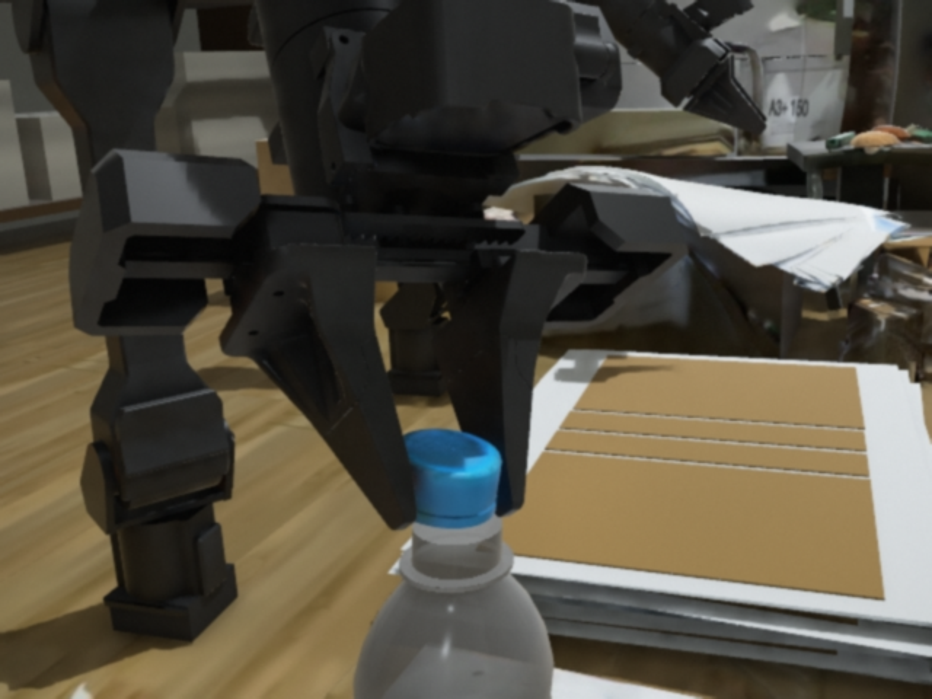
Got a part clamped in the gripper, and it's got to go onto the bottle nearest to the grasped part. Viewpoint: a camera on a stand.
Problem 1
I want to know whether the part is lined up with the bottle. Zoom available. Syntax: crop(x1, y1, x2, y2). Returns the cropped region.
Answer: crop(340, 380, 570, 610)
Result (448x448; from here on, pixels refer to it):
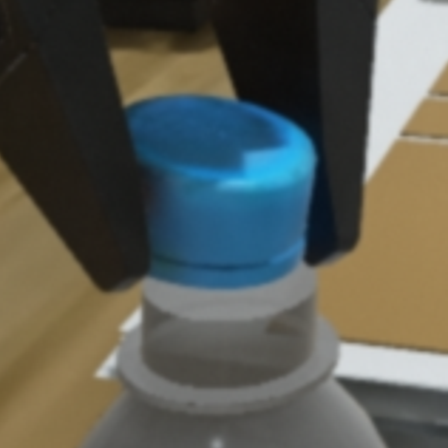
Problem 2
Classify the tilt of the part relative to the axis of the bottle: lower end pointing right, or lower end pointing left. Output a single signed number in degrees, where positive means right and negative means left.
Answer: -10.3
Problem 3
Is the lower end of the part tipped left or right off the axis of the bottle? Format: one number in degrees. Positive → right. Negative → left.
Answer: -10.3
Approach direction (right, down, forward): [0.04, 0.96, 0.28]
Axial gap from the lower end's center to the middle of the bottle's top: 7 mm
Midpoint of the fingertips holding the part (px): [242, 272]
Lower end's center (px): [196, 234]
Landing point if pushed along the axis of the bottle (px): [199, 276]
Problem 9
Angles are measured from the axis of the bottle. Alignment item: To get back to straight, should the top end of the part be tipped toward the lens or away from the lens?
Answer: The top end should be tipped 3.4° away from the lens.
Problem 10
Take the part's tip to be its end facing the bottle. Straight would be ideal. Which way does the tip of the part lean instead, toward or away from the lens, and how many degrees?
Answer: Away from the lens, 3.4°
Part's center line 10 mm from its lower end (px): [205, 173]
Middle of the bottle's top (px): [230, 279]
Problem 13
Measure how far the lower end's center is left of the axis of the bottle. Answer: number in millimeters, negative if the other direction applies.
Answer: 5
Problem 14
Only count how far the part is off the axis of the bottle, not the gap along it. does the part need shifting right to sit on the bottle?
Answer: yes
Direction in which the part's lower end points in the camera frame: [-0.14, 0.94, 0.32]
